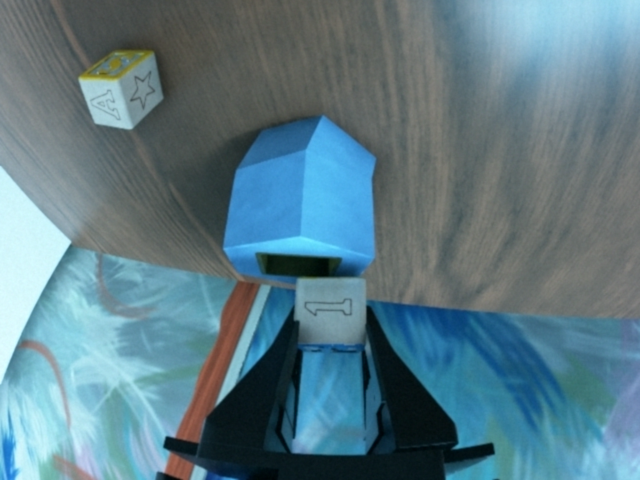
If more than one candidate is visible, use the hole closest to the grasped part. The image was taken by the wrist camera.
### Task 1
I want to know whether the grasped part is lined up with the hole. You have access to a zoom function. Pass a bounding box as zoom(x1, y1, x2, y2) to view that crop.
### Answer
zoom(210, 220, 430, 440)
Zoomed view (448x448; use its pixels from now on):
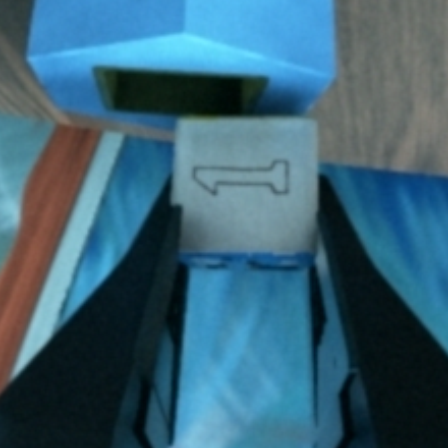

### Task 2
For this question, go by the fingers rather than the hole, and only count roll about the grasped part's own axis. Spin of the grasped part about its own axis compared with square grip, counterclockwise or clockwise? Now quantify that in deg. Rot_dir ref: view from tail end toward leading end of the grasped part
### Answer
Counterclockwise, 5°

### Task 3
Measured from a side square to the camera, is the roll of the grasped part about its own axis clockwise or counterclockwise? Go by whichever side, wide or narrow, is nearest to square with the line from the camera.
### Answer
Counterclockwise

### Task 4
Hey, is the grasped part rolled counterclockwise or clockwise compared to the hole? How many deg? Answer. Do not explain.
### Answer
Counterclockwise, 12°

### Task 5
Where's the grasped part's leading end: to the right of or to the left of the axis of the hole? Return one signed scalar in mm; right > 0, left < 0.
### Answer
16.8

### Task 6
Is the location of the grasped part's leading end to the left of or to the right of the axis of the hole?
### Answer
Right

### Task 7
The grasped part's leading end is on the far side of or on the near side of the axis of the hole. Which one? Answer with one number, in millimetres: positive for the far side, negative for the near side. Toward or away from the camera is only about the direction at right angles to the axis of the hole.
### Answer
11.4

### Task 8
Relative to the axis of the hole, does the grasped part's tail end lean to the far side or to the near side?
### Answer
Near side

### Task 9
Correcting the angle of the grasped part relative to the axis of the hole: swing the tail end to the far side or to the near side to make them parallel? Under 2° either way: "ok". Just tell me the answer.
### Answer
Far side
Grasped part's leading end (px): (251, 136)
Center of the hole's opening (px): (178, 96)
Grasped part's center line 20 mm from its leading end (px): (249, 219)
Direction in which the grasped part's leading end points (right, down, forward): [0.04, -0.90, 0.43]
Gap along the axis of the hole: 5.8 mm
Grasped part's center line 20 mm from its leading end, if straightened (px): (249, 220)
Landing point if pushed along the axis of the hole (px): (251, 112)
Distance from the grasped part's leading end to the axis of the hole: 20.3 mm
